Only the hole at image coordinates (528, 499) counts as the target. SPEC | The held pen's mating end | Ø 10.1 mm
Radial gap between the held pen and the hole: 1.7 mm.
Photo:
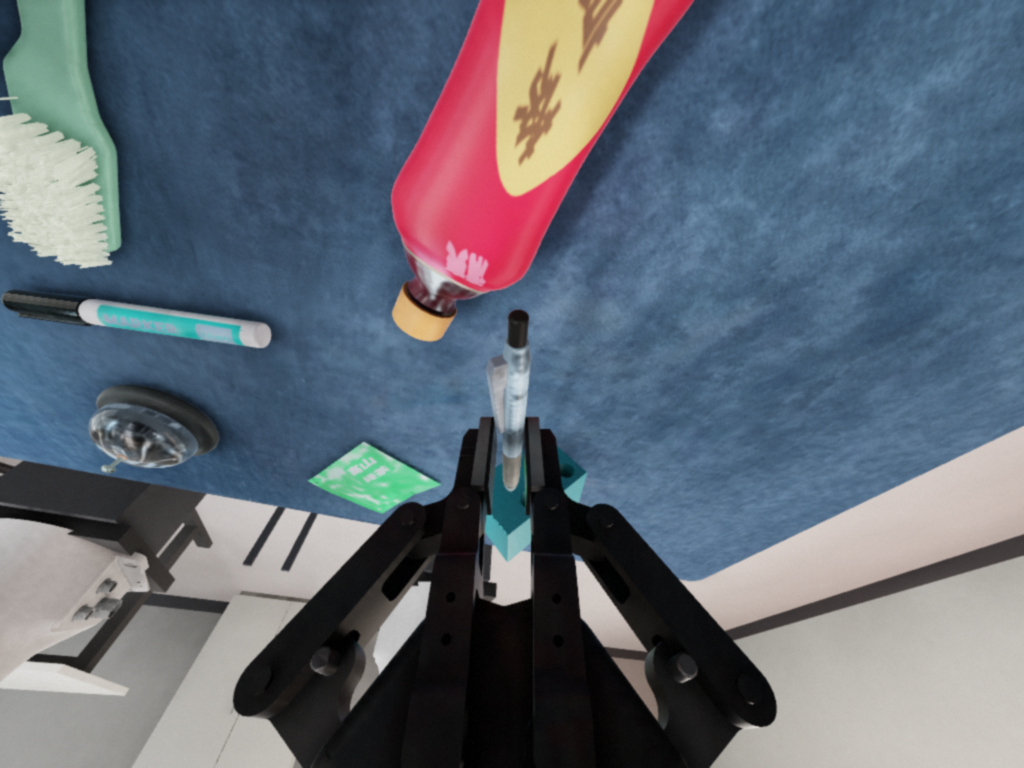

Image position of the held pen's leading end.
(510, 488)
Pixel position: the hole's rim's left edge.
(519, 498)
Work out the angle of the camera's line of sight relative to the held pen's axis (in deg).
20°
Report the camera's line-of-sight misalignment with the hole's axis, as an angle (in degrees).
30°
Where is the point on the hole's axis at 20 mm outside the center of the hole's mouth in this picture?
(529, 483)
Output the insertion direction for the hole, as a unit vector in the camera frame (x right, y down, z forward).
[-0.02, 0.77, 0.64]
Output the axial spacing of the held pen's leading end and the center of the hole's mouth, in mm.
30.5 mm
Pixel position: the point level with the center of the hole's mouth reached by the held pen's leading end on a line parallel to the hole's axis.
(510, 511)
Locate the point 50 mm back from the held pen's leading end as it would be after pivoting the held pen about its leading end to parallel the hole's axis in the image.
(511, 437)
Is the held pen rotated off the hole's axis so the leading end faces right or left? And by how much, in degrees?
Left, 1°
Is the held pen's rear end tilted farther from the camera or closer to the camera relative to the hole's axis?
Closer
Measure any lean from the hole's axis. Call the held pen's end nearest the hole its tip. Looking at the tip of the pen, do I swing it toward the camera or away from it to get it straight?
Toward
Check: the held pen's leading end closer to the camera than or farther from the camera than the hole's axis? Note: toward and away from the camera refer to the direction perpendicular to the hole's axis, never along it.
Closer
